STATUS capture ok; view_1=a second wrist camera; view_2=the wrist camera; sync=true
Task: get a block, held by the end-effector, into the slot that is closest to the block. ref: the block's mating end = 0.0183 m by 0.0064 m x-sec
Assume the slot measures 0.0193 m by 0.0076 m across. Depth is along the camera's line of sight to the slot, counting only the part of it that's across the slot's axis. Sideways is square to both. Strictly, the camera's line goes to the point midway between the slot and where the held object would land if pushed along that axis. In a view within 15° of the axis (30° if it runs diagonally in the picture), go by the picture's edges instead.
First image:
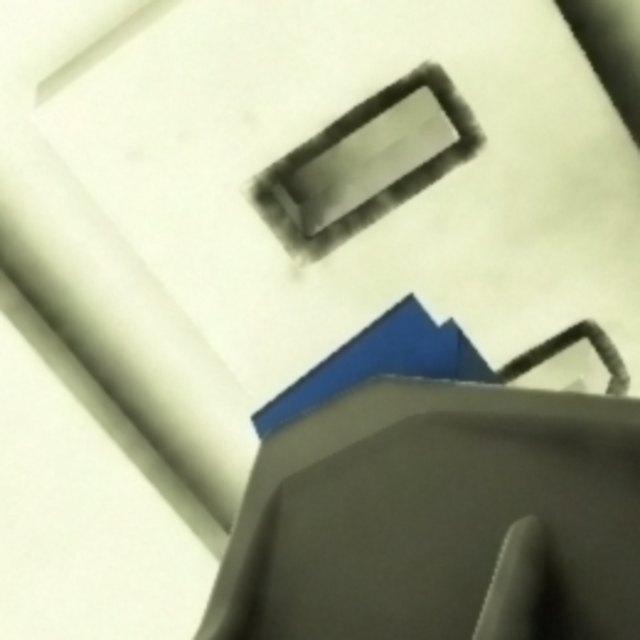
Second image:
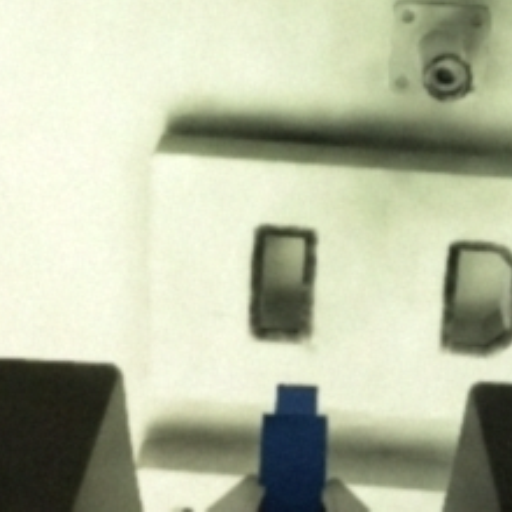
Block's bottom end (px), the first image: [349, 379]
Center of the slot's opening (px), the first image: [365, 165]
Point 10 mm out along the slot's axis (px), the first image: [379, 201]
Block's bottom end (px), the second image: [296, 440]
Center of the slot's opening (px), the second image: [282, 284]
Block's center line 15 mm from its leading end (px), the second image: [292, 499]
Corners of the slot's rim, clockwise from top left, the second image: [264, 235], [305, 238], [299, 333], [259, 330]
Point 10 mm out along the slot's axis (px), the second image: [278, 314]
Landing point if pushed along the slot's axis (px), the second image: [303, 332]
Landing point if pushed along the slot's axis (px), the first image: [312, 247]
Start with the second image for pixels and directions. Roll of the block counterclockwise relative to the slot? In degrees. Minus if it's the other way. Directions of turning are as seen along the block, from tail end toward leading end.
3
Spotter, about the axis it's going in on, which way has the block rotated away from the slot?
Counterclockwise
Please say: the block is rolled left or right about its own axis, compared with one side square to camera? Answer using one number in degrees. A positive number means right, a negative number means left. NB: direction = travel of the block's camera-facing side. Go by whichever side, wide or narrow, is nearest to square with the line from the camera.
-3
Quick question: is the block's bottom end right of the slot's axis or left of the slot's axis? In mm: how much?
Right, 5 mm
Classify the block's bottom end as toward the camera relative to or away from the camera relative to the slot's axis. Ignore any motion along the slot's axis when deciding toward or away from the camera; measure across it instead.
Away
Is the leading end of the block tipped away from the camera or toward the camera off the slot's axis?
Away
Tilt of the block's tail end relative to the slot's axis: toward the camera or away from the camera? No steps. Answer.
Toward
